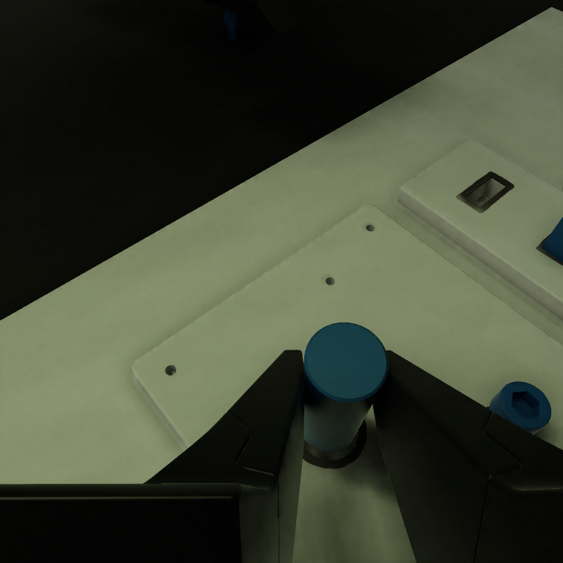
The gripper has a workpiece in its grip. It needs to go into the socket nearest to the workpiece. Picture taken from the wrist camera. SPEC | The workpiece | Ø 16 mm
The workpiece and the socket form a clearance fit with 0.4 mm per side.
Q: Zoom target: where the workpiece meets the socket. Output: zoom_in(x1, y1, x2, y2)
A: zoom_in(220, 250, 440, 470)
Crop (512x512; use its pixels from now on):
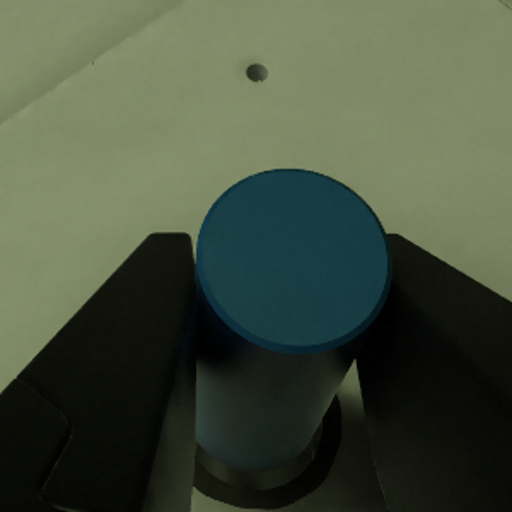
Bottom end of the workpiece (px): (251, 403)
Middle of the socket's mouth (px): (252, 418)
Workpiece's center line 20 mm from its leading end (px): (265, 355)
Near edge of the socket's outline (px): (233, 486)
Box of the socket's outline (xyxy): [184, 352, 321, 489]
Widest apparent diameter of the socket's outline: 143 px
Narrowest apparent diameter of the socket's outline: 133 px
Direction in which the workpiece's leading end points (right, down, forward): [0.01, 0.50, 0.86]
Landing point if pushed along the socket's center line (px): (247, 415)
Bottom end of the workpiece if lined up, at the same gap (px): (256, 405)
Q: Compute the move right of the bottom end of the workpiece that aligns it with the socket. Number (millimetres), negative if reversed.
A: 0.6
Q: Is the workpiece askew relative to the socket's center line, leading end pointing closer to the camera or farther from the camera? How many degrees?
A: 6° farther
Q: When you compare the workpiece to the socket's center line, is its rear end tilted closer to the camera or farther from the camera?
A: Closer
